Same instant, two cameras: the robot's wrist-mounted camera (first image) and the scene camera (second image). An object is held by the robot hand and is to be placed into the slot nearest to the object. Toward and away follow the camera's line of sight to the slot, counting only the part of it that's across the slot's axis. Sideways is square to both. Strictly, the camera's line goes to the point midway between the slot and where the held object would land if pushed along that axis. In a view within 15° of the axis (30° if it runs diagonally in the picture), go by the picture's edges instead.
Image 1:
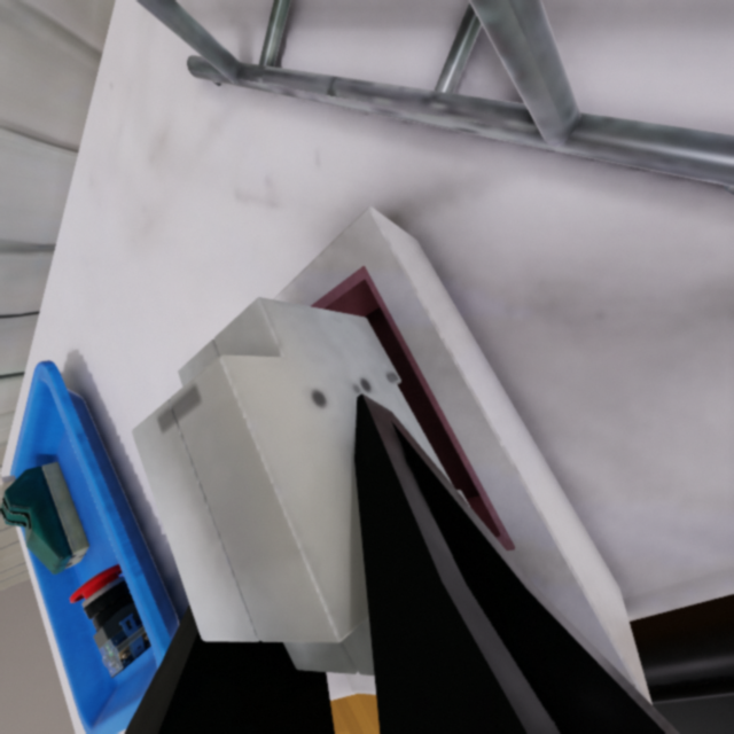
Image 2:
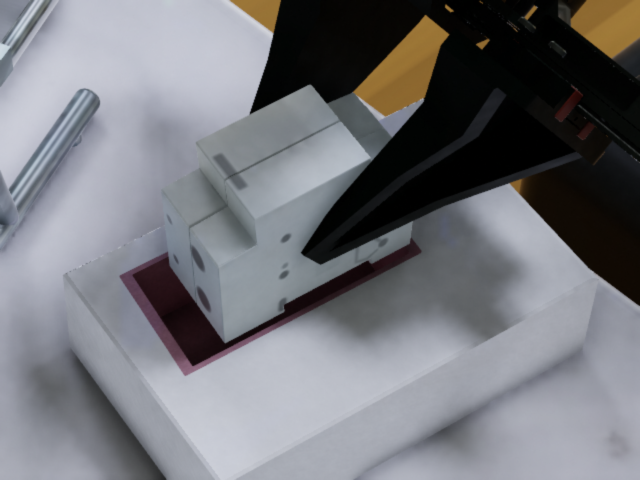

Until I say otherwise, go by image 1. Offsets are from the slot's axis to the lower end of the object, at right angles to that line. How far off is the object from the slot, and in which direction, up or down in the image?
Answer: 6 mm down
